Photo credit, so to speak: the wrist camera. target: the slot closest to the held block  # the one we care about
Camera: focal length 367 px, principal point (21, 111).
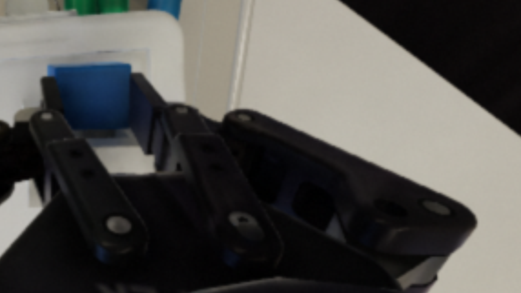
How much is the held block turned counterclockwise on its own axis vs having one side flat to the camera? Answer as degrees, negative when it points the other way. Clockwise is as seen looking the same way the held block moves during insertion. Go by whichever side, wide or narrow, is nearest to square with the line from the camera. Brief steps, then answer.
Across its leading end, its midline runs from (49, 127) to (125, 124)
Square to the camera, that would run from (49, 125) to (126, 126)
So it's rolled about 11° counterclockwise
Answer: 11
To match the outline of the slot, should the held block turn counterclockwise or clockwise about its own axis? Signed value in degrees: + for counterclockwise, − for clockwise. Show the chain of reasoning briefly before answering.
Across its leading end, its midline runs from (49, 127) to (125, 124)
Matched to the slot, that would run from (49, 127) to (125, 124)
So it's rolled about 0°
Answer: 0
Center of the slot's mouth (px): (85, 132)
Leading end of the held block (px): (87, 126)
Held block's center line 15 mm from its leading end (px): (87, 95)
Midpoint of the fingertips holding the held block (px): (89, 91)
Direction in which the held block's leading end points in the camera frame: [0.03, 0.98, 0.21]
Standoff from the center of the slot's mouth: 2.7 mm
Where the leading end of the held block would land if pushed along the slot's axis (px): (87, 131)
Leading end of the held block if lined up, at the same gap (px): (86, 127)
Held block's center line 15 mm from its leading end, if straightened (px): (88, 95)
